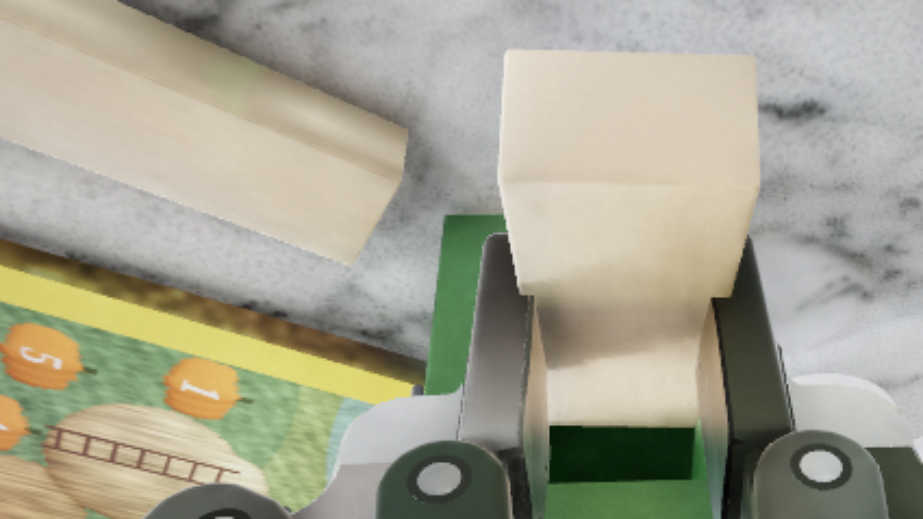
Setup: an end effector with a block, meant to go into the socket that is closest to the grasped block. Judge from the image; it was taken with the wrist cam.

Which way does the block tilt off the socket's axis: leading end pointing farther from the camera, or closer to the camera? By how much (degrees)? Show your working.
Leading end at (621, 384)
50 mm back along its center line: (626, 239)
If it were straight, that would be at (617, 133)
The difference has a component of 89.0 px closer to the camera
At about 5.55 px/mm, that's 89.0 / 5.55 = 16.0 mm
Its rear end leans asin(16.0 / 50) = 19° that way, so its leading end points farther from the camera
Answer: 19° farther

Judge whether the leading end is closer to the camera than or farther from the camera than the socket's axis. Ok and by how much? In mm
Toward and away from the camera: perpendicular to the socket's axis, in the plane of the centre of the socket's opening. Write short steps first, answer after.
Leading end at (621, 384), socket at (618, 434)
Gap along the axis ≈ 9.3 mm
Pushed straight in, it lands at (621, 418)
Its miss has a component of 16.4 px farther from the camera
Scale that way ≈ 4.82 px/mm
Offset = 16.4 / 4.82 = 3.4 mm
Answer: 3.4 mm farther

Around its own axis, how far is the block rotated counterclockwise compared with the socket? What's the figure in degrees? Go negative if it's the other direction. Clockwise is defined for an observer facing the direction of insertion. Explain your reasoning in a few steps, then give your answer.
Across its leading end, its midline runs from (546, 383) to (695, 385)
Matched to the socket, that would run from (546, 385) to (695, 382)
So it's rolled about 2° clockwise
Answer: -2

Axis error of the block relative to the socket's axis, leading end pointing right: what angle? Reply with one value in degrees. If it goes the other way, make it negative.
-1
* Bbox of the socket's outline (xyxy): [532, 389, 707, 484]
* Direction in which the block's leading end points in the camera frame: [-0.04, 0.33, 0.94]
